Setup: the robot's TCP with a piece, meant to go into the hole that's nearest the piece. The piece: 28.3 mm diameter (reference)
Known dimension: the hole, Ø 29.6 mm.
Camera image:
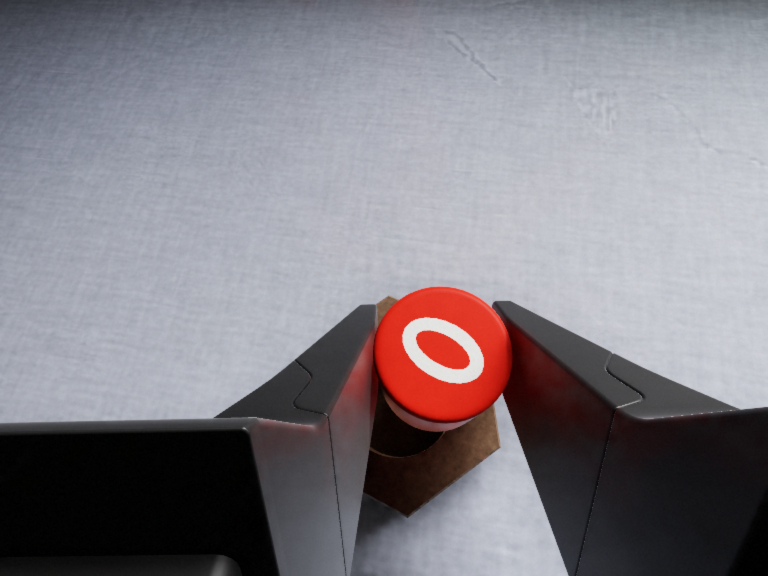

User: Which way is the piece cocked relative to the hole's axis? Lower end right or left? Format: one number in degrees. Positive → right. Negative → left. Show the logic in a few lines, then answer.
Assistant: Lower end at (434, 375)
20 mm back along its center line: (439, 359)
If it were straight, that would be at (436, 361)
The difference has a component of 2.7 px right
At about 4.56 px/mm, that's 2.7 / 4.56 = 0.6 mm
Its back end leans asin(0.6 / 20) = 2° that way, so its lower end points left
Answer: -2

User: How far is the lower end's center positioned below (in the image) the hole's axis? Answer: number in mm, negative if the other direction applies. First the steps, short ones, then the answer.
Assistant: Lower end at (434, 375), hole at (397, 397)
Gap along the axis ≈ 0.9 mm
Pushed straight in, it lands at (433, 375)
Its miss has a component of 20.9 px up in the image
Scale that way ≈ 3.86 px/mm
Offset = 20.9 / 3.86 = 5.4 mm
Answer: -5.4

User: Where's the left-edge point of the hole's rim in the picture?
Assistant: (341, 397)

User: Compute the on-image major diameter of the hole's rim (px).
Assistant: 116 px

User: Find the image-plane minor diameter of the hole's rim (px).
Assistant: 113 px

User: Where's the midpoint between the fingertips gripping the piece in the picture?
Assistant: (426, 323)

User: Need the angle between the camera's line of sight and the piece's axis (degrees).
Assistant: 11°

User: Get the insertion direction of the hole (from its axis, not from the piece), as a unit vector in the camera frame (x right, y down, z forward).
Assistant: [0.07, 0.34, 0.94]
